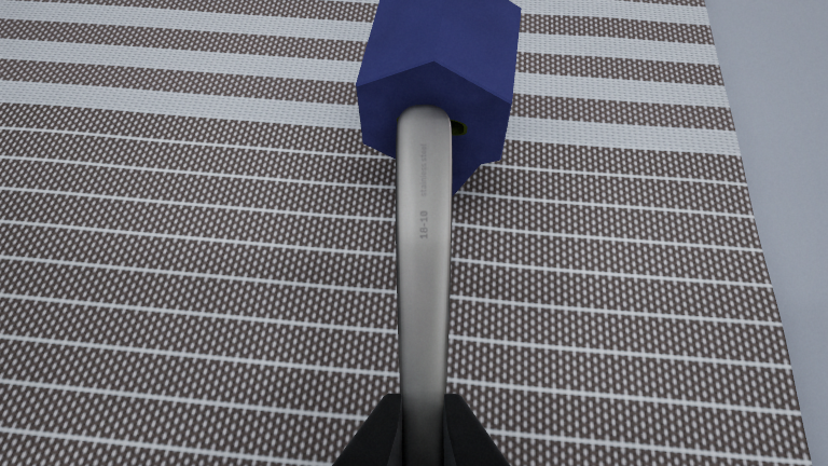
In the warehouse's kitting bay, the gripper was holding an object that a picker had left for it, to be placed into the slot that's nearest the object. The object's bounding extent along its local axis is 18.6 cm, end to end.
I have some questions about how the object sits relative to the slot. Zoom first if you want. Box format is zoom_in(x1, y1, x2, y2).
zoom_in(290, 20, 580, 310)
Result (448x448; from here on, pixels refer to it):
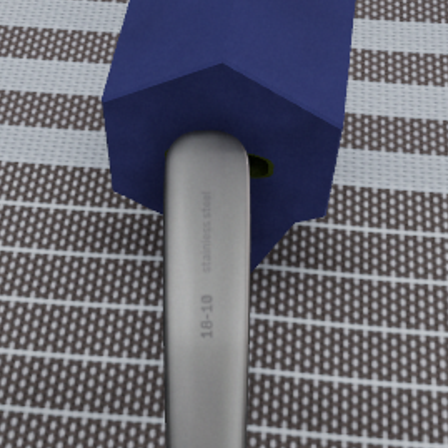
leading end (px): (207, 131)
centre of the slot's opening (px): (219, 162)
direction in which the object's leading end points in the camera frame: [0.01, -0.90, 0.43]
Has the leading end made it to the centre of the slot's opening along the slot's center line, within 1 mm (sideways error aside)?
yes
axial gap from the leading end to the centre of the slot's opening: 0.2 mm
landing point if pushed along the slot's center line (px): (207, 130)
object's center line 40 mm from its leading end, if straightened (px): (164, 347)
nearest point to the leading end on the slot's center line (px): (218, 163)
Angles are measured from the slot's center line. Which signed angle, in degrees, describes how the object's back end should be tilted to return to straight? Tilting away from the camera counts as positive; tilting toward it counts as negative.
-5°
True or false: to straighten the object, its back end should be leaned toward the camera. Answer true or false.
true
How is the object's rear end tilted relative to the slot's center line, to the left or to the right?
right
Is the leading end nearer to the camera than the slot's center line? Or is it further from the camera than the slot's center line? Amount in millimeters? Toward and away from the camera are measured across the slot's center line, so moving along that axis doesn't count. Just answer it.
nearer, 6.9 mm
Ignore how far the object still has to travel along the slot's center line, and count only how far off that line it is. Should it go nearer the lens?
No
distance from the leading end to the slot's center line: 7.4 mm
